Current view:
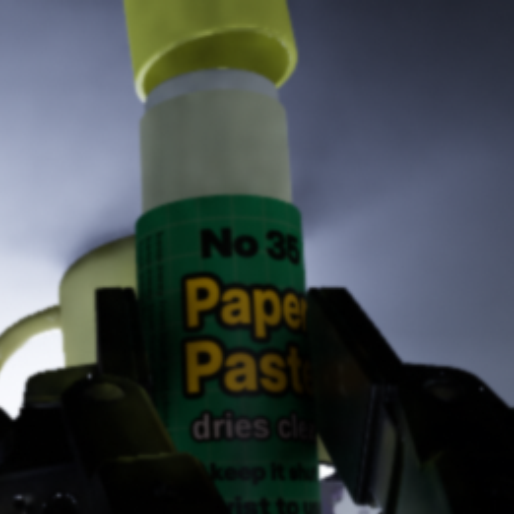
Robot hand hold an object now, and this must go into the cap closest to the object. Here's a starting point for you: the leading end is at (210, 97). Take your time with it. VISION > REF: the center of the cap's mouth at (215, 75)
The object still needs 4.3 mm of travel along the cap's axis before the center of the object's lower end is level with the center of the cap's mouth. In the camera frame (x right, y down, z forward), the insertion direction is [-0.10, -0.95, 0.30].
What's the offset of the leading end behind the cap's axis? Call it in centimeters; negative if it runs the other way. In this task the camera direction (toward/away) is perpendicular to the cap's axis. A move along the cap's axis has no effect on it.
0.0
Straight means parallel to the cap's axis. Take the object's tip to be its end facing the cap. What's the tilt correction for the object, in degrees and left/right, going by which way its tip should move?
6.3° left
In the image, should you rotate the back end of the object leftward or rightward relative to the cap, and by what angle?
Rightward, 6.3°
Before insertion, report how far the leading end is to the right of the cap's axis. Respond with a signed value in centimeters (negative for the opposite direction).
-0.2
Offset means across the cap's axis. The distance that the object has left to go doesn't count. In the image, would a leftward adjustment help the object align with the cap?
No
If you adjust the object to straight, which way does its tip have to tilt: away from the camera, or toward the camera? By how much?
Away from the camera, 3.4 degrees
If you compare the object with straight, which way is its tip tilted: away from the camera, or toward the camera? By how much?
Toward the camera, 3.4 degrees
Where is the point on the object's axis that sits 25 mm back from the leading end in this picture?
(216, 224)
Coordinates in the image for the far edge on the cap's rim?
(221, 110)
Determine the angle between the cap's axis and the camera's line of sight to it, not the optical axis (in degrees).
59.8
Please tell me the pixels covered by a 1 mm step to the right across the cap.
5.4
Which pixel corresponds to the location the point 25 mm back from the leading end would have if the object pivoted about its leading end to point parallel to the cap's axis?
(231, 219)
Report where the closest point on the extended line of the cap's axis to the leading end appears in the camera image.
(219, 95)
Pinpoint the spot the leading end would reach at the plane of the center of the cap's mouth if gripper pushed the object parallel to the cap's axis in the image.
(207, 77)
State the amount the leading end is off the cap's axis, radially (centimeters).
0.2
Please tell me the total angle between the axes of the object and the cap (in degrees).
7.1
